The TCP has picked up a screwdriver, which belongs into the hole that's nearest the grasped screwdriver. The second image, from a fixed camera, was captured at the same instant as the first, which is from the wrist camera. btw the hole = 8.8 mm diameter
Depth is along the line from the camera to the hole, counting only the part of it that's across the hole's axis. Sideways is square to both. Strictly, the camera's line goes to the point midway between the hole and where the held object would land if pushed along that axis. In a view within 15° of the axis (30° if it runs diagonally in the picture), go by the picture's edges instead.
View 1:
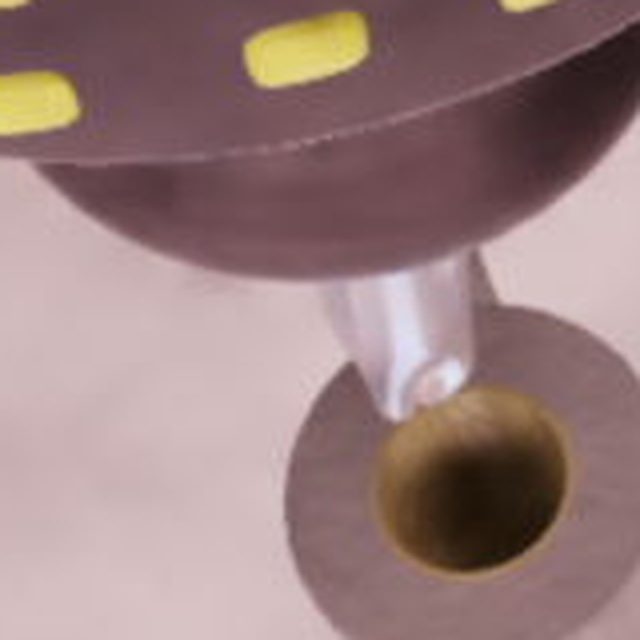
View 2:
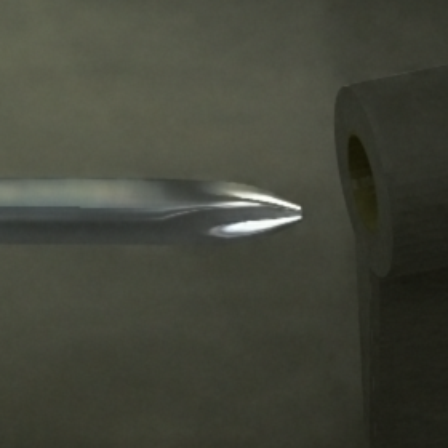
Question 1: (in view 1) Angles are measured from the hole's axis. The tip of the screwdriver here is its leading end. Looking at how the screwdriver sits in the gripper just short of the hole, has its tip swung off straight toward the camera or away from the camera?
Its tip has swung 10° away from the camera.
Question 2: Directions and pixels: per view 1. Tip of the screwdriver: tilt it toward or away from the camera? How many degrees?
Toward, 10°
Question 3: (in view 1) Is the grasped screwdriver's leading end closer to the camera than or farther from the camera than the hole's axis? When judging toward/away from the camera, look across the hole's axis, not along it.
Farther
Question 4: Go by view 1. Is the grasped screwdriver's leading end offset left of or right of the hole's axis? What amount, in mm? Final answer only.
0.4 mm left
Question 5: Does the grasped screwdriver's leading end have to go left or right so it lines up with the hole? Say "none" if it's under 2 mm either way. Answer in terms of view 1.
none
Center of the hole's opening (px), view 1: x=471, y=479
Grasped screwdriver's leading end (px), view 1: x=415, y=398
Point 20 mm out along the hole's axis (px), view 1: x=360, y=278
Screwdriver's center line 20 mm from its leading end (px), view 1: x=382, y=225
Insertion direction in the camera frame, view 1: [0.26, 0.61, 0.75]
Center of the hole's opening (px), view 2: x=362, y=182
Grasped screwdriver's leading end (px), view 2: x=300, y=213
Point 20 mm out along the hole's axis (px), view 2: x=148, y=225
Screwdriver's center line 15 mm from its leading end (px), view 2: x=136, y=212
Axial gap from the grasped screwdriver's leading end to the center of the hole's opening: 6.1 mm
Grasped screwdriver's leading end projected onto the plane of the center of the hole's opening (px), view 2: x=364, y=200
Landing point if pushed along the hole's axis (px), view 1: x=446, y=454
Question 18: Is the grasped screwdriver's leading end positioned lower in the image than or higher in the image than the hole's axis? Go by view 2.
Lower
